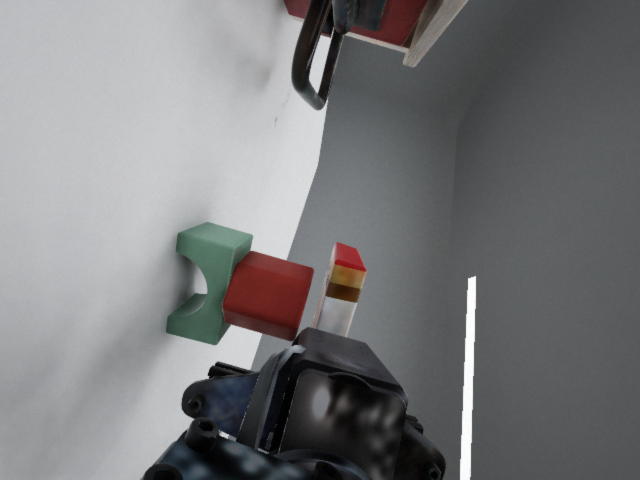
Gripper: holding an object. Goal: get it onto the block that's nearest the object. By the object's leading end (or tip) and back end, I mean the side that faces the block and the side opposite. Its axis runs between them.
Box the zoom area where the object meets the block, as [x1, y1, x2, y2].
[220, 160, 440, 380]
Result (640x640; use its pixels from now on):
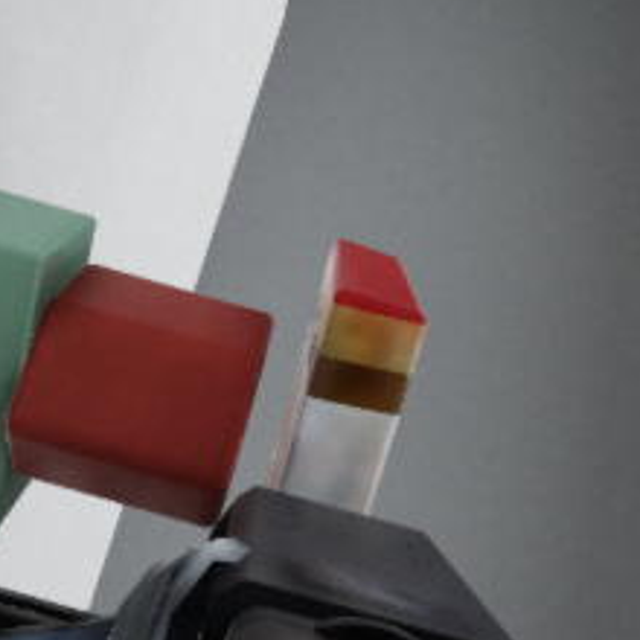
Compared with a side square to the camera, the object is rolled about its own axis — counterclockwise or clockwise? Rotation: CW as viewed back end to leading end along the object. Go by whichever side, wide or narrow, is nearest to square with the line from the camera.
counterclockwise
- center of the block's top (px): (247, 417)
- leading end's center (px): (285, 429)
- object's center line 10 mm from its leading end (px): (331, 442)
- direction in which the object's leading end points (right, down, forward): [-0.96, -0.26, 0.01]
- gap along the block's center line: 8.2 mm
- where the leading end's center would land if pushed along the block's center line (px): (246, 418)
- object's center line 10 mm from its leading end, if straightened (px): (331, 442)
